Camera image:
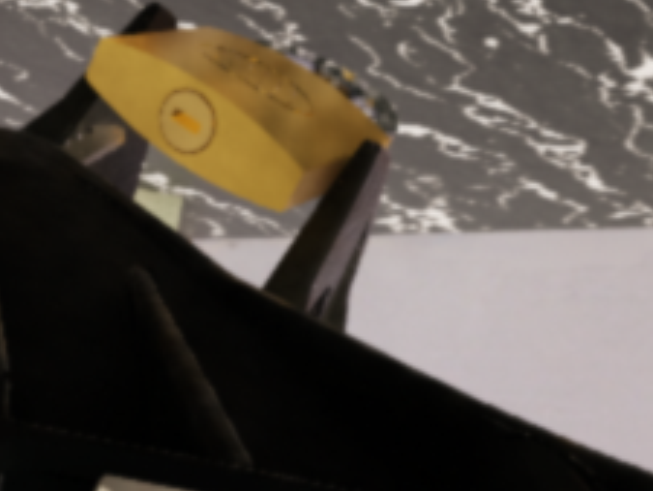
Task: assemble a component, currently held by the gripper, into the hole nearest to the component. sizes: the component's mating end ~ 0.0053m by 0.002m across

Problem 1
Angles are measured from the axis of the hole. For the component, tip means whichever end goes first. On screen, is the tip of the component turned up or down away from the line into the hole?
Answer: up
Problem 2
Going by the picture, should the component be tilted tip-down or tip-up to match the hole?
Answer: tip-down
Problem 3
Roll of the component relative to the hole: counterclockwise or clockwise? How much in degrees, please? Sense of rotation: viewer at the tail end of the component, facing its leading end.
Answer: Hard to tell from this view: probably between 17° clockwise and 11° counterclockwise. I'd look again from closer, or from another side.
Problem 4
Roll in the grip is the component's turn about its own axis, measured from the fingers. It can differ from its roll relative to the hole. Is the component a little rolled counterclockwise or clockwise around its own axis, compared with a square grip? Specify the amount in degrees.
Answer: Hard to tell from this view: probably between 16° clockwise and 12° counterclockwise. A closer look or another angle would help.
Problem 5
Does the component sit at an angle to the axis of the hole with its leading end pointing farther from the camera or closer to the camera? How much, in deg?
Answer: 2° farther
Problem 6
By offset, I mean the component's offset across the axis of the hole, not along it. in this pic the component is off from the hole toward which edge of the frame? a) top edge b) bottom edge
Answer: a
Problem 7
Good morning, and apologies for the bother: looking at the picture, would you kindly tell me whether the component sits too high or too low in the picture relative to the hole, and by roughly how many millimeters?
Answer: Too high, by 0.8 mm
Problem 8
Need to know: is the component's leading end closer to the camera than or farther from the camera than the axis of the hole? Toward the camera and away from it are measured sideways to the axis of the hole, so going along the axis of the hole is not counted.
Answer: Closer
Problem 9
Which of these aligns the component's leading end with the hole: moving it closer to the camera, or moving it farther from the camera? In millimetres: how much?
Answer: 1.4 mm farther
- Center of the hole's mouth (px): (186, 121)
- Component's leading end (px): (119, 131)
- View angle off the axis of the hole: 33°
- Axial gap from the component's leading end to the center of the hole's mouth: 22.2 mm
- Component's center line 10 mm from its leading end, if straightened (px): (82, 139)
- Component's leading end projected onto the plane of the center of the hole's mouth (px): (191, 115)
